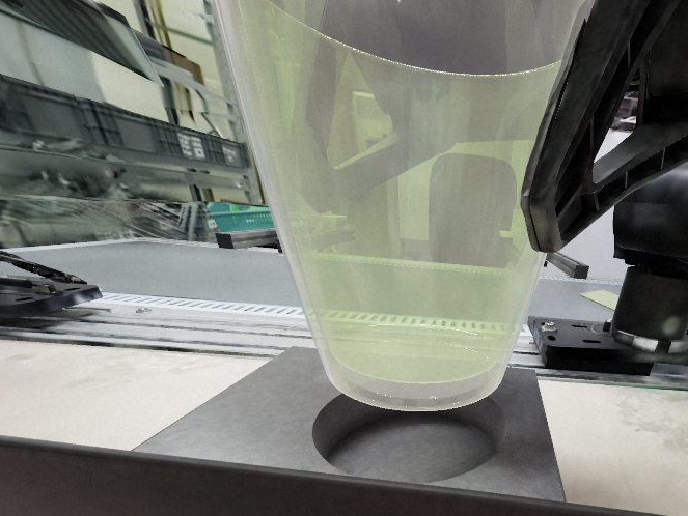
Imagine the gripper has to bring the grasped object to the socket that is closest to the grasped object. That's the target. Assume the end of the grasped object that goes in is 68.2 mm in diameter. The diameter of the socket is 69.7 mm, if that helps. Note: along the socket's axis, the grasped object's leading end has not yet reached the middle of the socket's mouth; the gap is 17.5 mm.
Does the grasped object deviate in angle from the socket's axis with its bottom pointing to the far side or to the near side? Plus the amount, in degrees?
0°
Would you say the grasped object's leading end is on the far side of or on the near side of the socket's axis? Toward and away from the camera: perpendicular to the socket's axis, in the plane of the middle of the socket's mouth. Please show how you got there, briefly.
Bottom at (418, 369), socket at (414, 417)
Gap along the axis ≈ 17.5 mm
Pushed straight in, it lands at (418, 410)
Its miss has a component of 7.2 px to the far side
Scale that way ≈ 1.41 px/mm
Offset = 7.2 / 1.41 = 5.1 mm
Final answer: Far side
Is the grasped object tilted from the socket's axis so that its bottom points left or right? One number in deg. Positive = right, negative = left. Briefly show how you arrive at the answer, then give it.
Bottom at (418, 369)
50 mm back along its center line: (421, 212)
If it were straight, that would be at (417, 212)
The difference has a component of 4.1 px right
At about 3.52 px/mm, that's 4.1 / 3.52 = 1.2 mm
Its upper end leans asin(1.2 / 50) = 1° that way, so its bottom points left
Final answer: -1
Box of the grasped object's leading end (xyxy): [327, 340, 501, 414]
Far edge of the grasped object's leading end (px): (417, 340)
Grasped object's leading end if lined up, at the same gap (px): (414, 375)
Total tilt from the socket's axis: 1°
